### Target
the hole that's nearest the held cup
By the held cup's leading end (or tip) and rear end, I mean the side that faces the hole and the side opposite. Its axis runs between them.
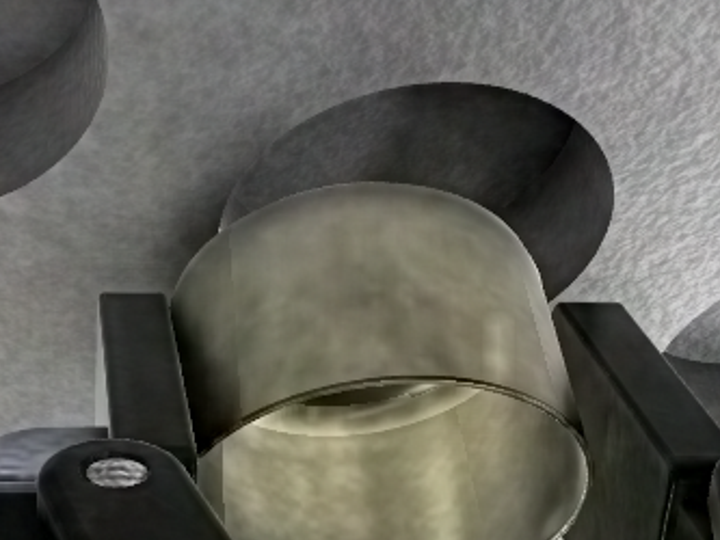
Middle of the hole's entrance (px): [414, 231]
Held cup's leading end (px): [347, 291]
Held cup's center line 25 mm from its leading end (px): [376, 484]
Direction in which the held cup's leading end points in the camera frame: [-0.04, -0.80, 0.59]
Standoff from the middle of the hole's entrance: 3.3 mm
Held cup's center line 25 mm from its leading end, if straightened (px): [376, 482]
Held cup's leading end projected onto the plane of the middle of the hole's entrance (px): [343, 268]

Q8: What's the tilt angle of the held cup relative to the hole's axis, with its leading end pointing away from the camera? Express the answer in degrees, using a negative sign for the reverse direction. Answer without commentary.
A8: -1

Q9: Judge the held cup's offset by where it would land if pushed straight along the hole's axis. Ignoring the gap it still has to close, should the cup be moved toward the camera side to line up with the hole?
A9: Yes

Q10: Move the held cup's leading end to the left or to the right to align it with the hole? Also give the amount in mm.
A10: Right, 8.1 mm
